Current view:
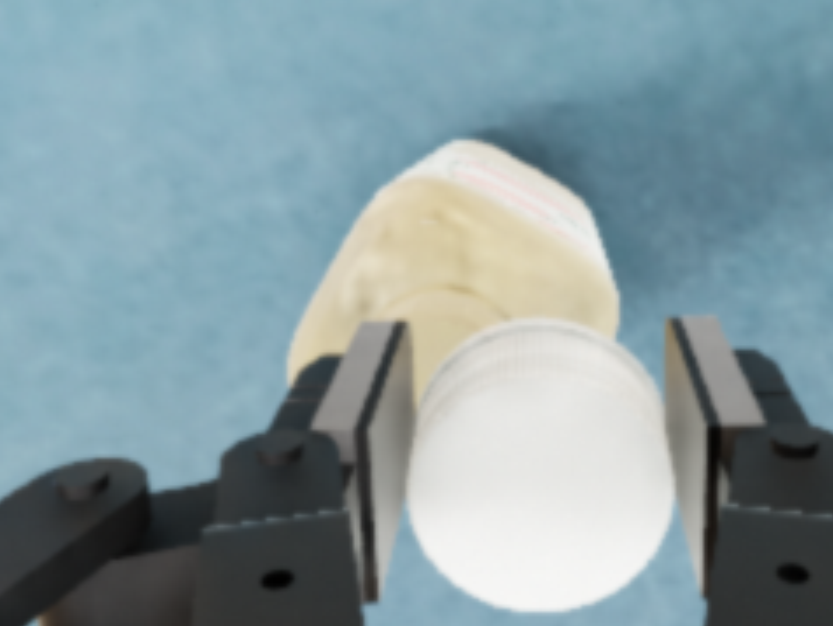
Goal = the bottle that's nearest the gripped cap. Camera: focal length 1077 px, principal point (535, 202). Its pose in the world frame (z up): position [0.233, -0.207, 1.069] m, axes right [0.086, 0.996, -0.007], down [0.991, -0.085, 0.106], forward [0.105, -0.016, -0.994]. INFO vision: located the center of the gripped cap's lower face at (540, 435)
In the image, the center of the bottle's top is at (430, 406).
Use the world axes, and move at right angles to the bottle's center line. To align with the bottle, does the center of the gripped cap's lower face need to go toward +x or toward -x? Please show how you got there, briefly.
Move to the right ≈ -17.7 mm, along [0.26, 0.96, 0.00]
Move further from the camera ≈ 3.3 mm, along [0.96, -0.26, 0.00]
x: -17.7 × 0.26 + 3.3 × 0.96 = -1.4 mm
Answer: -x
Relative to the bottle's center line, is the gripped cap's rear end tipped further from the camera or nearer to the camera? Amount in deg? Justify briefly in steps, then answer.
Leading end at (540, 435)
10 mm back along its center line: (540, 467)
If it were straight, that would be at (539, 457)
The difference has a component of 9.6 px further from the camera
At about 6.83 px/mm, that's 9.6 / 6.83 = 1.4 mm
Its rear end leans asin(1.4 / 10) = 8° that way, so its leading end points nearer to the camera
Answer: further, 8 degrees
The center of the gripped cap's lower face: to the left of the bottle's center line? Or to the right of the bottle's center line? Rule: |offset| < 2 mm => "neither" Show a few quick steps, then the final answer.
Leading end at (540, 435), bottle at (430, 406)
Gap along the axis ≈ 14.7 mm
Pushed straight on, it lands at (540, 406)
Its miss has a component of 107.7 px to the right
Scale that way ≈ 6.08 px/mm
Offset = 107.7 / 6.08 = 17.7 mm
Answer: right
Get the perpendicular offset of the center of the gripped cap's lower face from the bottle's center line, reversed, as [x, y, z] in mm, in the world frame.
[-1.5, -18.0, 0.0]
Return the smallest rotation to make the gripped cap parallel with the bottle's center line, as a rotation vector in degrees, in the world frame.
[0, -8, 0]
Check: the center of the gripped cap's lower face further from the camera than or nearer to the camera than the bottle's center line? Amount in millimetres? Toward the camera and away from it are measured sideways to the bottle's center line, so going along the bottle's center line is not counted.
nearer, 3.3 mm
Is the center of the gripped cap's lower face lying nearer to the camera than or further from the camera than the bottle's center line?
nearer
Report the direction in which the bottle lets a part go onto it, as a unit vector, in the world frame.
[0.00, 0.00, -1.00]
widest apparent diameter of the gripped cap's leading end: 251 px
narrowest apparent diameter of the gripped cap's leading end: 228 px
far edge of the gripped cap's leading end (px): (517, 545)
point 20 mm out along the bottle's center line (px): (416, 446)
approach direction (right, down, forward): [0.01, -0.11, 0.99]
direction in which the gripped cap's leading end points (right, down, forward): [0.00, -0.25, 0.97]
